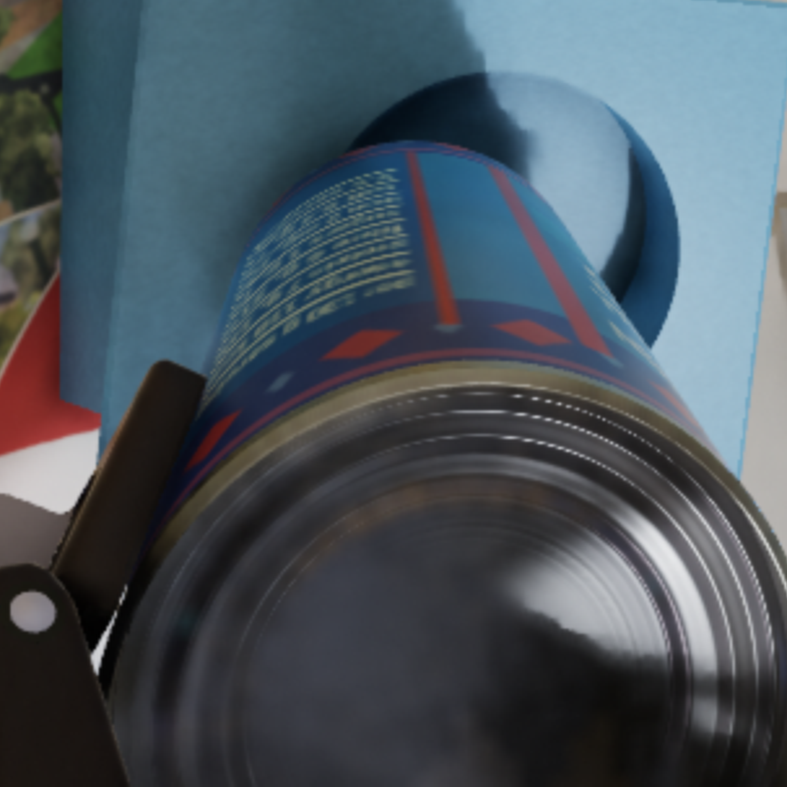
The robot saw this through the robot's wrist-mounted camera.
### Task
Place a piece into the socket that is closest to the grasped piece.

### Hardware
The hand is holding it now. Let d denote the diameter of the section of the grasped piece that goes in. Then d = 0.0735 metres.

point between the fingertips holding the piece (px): (432, 509)

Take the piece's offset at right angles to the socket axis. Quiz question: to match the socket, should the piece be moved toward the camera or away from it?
Toward it

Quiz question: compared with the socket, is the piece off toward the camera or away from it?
Away from it
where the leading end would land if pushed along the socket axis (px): (409, 315)
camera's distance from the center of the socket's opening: 23.0 cm
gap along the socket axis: 0.9 mm
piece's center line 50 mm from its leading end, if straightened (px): (428, 438)
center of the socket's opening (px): (498, 257)

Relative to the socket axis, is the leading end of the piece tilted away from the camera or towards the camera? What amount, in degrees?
away, 1°
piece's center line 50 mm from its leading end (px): (425, 434)
